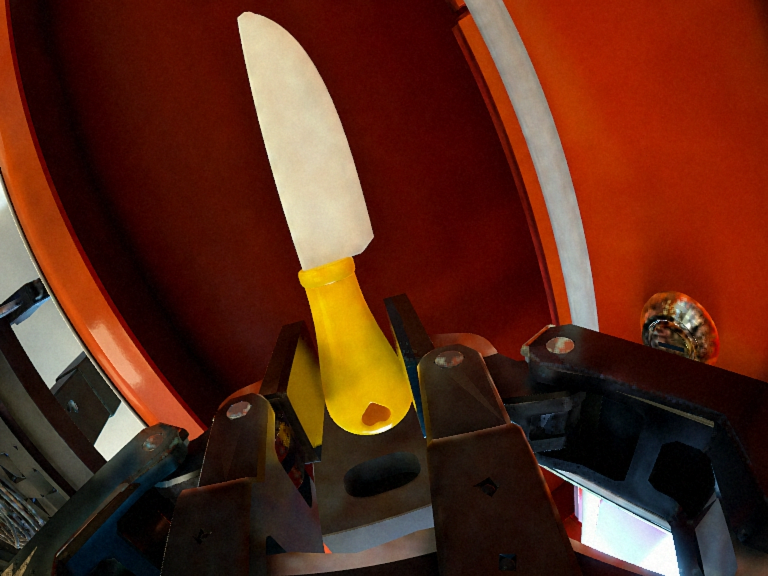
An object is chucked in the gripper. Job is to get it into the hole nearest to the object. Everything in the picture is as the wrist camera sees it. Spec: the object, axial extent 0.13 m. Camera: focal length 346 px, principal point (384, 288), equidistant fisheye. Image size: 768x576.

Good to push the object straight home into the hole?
Not yet. Move the object 5.1 mm left and 4.6 mm toward the camera. Then push it straight in.
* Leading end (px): (379, 426)
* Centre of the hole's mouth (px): (381, 473)
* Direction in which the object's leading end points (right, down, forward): [0.25, 0.92, 0.30]
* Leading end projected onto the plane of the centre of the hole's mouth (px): (391, 460)
